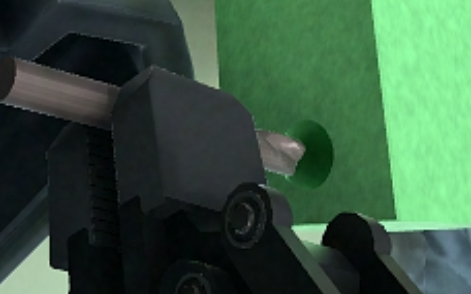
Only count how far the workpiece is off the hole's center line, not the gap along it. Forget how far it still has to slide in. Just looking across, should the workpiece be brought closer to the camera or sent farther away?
farther away
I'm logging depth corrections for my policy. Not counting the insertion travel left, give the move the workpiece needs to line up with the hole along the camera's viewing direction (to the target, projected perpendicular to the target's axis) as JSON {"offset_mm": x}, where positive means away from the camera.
{"offset_mm": 2.8}
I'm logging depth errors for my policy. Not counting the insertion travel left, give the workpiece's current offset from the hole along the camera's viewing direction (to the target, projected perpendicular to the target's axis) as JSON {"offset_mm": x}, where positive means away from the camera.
{"offset_mm": -2.8}
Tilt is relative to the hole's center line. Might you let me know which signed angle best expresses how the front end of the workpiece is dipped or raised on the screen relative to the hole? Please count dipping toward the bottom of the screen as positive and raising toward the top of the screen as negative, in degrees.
+6.9°
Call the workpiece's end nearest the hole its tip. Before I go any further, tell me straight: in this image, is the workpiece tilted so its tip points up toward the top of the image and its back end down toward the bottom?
No
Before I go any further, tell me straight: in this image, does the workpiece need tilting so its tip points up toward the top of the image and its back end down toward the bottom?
Yes
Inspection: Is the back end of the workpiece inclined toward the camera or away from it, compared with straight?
The back end is inclined 2.3° away from the camera.
